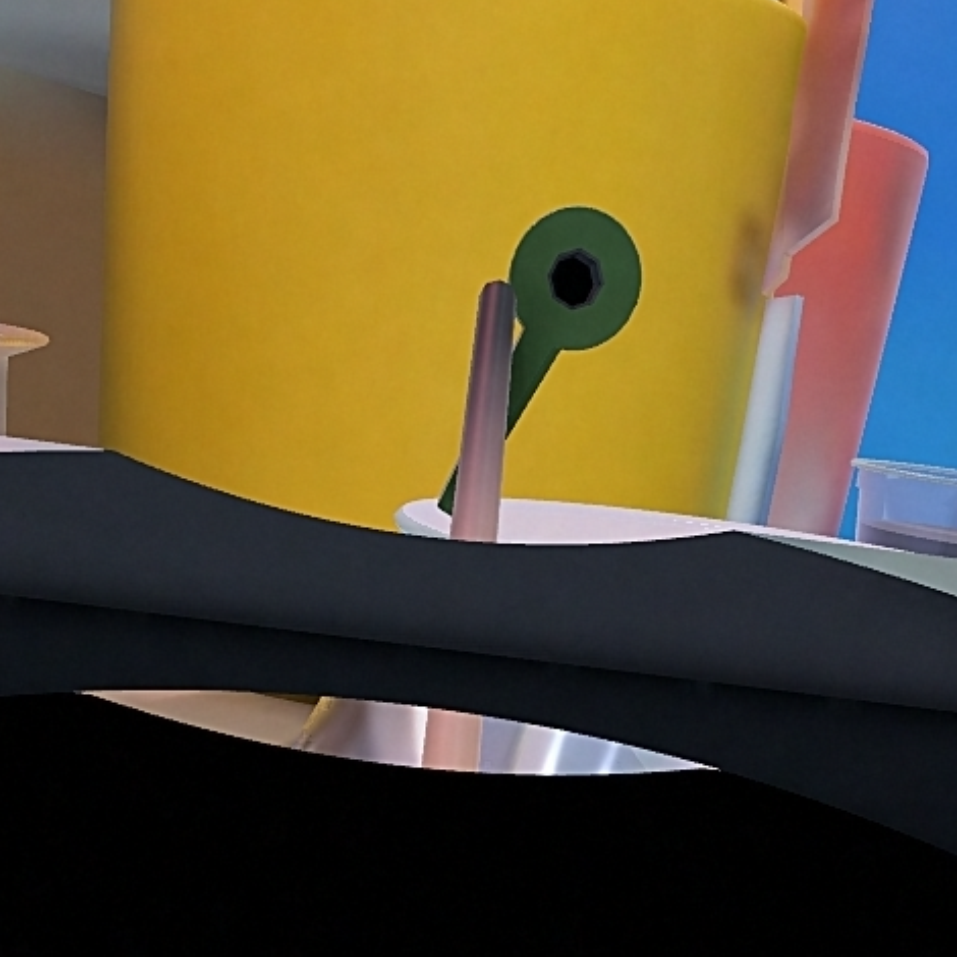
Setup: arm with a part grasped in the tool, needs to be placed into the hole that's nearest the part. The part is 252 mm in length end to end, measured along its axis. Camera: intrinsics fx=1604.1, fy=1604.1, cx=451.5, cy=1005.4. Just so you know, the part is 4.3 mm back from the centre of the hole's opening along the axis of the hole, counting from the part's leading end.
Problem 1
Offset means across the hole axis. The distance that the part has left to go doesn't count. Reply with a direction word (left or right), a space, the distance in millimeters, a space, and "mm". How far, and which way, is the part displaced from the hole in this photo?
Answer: left 10.1 mm
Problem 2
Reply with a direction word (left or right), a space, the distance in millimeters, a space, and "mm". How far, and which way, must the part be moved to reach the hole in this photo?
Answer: right 10.1 mm
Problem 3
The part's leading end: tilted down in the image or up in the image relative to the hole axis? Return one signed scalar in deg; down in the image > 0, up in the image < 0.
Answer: -31
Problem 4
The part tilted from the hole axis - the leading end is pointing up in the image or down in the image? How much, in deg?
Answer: Up, 31°
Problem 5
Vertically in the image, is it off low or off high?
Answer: Low
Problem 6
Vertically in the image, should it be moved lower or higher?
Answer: Higher
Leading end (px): (498, 297)
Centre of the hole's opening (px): (575, 279)
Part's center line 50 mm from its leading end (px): (473, 541)
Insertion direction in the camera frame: [0.02, -0.39, 0.92]
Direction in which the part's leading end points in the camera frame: [0.07, -0.80, 0.60]
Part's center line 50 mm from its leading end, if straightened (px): (501, 286)
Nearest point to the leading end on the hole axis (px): (577, 278)
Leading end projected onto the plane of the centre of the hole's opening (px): (497, 297)
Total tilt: 31°
